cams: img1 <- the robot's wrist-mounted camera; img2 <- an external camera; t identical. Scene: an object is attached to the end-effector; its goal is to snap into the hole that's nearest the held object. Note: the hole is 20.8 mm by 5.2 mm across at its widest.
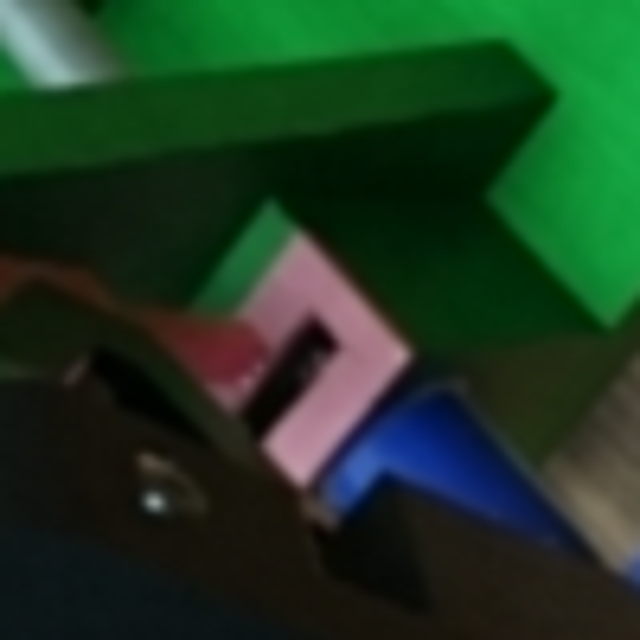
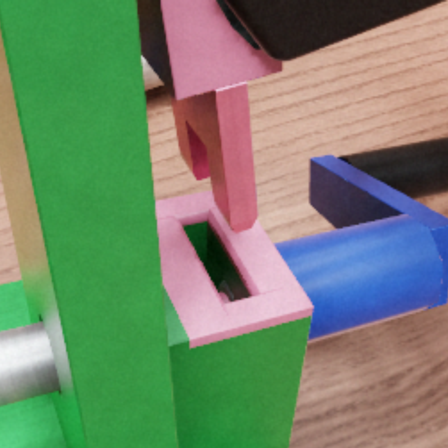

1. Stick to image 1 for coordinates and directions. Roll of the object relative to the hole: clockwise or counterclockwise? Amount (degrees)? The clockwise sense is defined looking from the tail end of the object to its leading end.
2° counterclockwise

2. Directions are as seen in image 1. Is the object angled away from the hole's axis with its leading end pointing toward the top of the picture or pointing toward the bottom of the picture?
down

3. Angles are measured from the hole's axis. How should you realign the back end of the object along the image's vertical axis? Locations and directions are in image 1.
Tilt it down

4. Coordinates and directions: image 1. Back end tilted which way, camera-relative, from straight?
Away from the camera.

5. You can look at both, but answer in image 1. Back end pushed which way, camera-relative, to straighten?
Toward the camera.

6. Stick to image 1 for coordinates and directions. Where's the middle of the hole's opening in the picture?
(273, 393)

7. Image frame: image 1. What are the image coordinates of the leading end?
(218, 400)

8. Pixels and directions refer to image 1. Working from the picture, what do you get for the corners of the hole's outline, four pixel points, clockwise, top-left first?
(310, 310), (340, 345), (237, 472), (209, 438)

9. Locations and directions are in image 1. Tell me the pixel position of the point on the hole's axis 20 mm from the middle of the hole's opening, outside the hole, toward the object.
(161, 405)

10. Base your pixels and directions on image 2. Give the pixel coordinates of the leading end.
(219, 197)

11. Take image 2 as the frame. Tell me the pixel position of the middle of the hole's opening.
(215, 253)

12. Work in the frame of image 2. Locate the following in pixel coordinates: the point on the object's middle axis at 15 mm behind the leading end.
(207, 107)

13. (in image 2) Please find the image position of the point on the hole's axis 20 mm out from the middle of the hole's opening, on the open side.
(219, 146)

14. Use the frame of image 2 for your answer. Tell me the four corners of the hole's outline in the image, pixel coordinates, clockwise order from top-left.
(177, 217), (208, 211), (257, 292), (222, 301)

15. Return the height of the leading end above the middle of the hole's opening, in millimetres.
10.9

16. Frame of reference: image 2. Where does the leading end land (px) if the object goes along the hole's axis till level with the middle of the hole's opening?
(217, 251)

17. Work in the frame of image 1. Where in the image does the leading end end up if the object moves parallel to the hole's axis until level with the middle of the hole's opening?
(277, 393)
